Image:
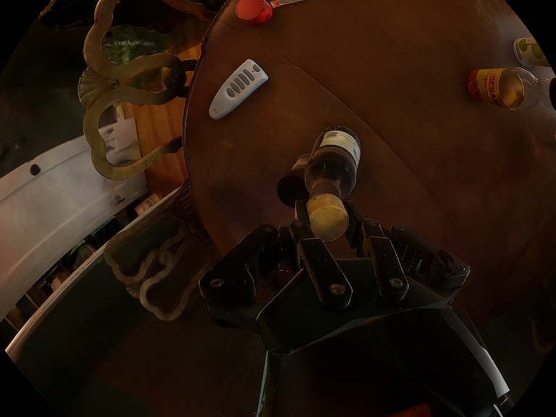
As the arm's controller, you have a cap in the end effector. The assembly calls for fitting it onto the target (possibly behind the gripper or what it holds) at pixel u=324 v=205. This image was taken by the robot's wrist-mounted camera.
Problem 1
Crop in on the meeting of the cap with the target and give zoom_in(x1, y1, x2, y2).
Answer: zoom_in(280, 160, 380, 260)
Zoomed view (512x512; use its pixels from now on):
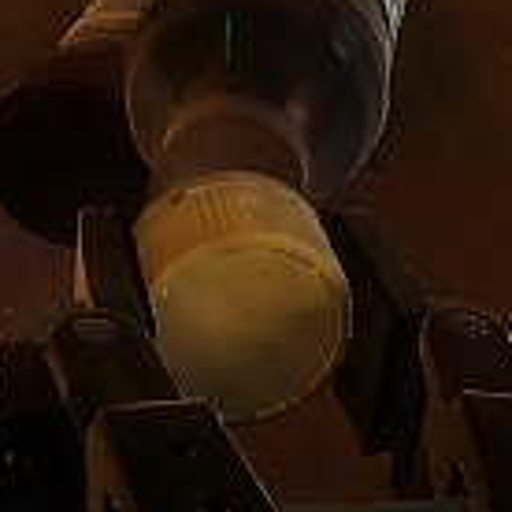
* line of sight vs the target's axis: 31°
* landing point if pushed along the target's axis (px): (228, 251)
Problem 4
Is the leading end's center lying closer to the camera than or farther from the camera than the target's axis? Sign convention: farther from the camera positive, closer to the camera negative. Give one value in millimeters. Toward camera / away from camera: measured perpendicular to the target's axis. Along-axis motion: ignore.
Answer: +3.3
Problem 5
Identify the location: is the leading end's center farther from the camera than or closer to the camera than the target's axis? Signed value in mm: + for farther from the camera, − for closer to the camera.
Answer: +3.3
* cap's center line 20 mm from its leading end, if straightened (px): (204, 344)
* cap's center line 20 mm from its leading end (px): (245, 338)
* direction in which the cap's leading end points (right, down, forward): [0.04, -0.46, 0.89]
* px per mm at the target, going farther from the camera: 5.5
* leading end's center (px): (224, 270)
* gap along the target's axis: 5.7 mm
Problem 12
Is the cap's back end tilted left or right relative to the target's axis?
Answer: right
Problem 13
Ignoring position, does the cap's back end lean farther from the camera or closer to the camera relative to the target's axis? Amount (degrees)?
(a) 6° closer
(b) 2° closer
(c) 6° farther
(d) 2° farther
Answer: a
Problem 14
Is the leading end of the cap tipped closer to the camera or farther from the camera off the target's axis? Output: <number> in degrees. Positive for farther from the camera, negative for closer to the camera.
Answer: +6
